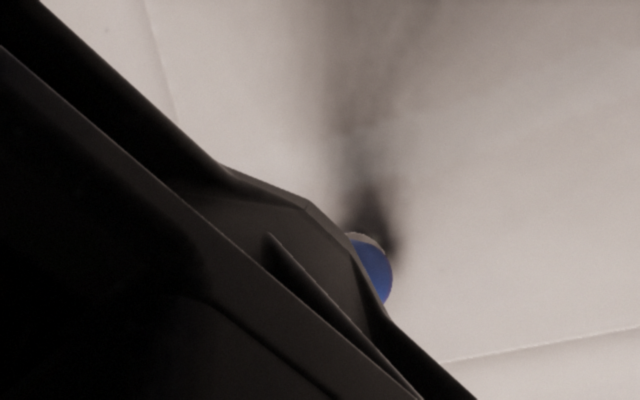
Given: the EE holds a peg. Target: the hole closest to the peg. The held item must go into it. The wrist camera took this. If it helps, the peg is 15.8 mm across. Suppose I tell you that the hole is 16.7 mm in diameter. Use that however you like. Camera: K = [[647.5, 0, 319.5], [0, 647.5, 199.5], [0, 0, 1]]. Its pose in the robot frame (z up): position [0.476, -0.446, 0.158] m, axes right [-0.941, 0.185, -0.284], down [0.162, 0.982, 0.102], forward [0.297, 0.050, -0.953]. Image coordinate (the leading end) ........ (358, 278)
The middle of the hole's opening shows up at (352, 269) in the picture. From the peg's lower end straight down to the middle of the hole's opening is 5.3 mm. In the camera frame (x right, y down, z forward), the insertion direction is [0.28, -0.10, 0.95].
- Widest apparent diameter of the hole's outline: 76 px
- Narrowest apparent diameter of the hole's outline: 71 px
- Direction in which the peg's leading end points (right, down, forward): [0.46, 0.16, 0.87]
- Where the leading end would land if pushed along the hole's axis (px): (364, 273)

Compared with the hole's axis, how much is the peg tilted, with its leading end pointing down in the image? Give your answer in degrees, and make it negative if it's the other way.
15

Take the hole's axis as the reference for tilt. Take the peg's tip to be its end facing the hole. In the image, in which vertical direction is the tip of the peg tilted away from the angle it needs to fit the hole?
Down

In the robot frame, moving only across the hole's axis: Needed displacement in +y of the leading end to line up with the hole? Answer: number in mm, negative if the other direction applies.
-1

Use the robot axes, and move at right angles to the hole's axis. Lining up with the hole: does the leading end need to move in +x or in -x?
+x

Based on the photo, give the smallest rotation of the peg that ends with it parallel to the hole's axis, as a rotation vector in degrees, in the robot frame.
[-17, -9, 0]

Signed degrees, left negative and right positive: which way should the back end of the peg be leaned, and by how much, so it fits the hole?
+12°

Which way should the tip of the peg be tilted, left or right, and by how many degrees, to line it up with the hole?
Left, 12 degrees

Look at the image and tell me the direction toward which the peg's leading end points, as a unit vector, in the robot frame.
[-0.15, 0.29, -0.95]

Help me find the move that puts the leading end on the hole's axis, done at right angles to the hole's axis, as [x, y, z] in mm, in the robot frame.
[2.6, -1.2, 0.0]
